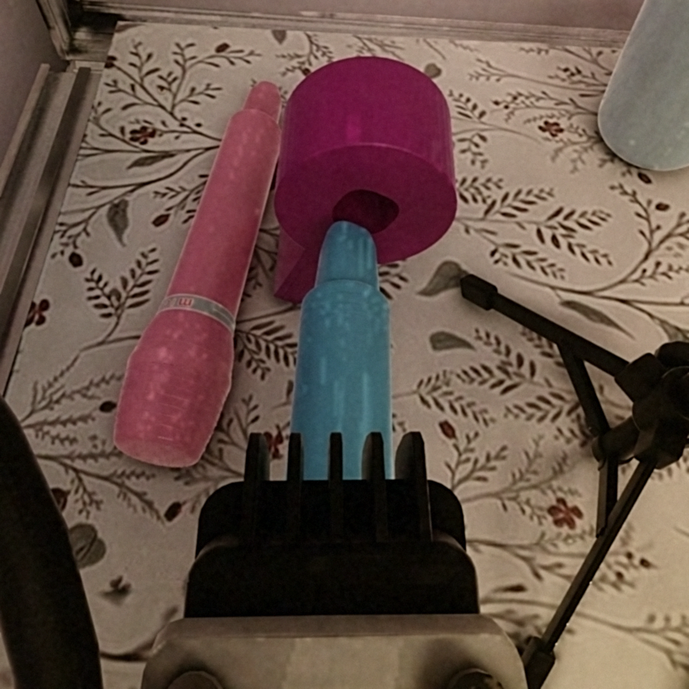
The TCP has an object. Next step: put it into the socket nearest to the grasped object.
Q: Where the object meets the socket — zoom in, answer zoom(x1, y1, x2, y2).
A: zoom(200, 70, 520, 390)
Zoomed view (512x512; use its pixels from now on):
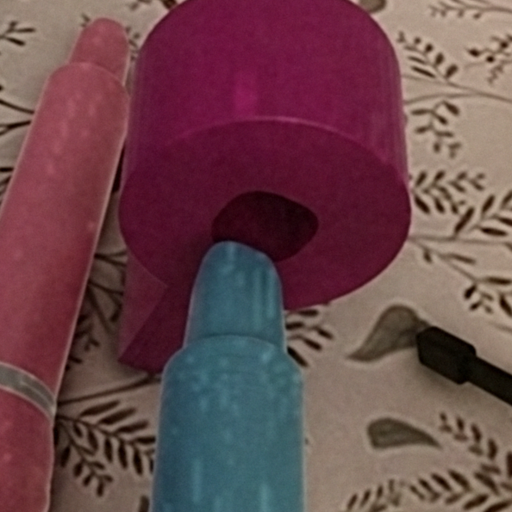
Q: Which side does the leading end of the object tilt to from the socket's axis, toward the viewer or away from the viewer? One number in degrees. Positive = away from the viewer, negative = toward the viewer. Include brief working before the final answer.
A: If it were straight, the object would be seen about 52° from end-on
It's seen about 47° from end-on
Its back end leans 52 - 47 = 5° toward the viewer, so its leading end points away from the viewer
=> 5
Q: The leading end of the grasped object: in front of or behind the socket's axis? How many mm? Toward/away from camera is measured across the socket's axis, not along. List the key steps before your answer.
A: Leading end at [237, 262], socket at [264, 228]
Gap along the axis ≈ 15.2 mm
Pushed straight in, it lands at [238, 215]
Its miss has a component of 13.0 px toward the viewer
Scale that way ≈ 2.57 px/mm
Offset = 13.0 / 2.57 = 5.1 mm
=> In front, 5.1 mm
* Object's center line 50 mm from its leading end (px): [231, 431]
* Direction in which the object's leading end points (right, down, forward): [0.03, -0.85, 0.53]
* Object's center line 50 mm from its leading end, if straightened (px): [231, 440]
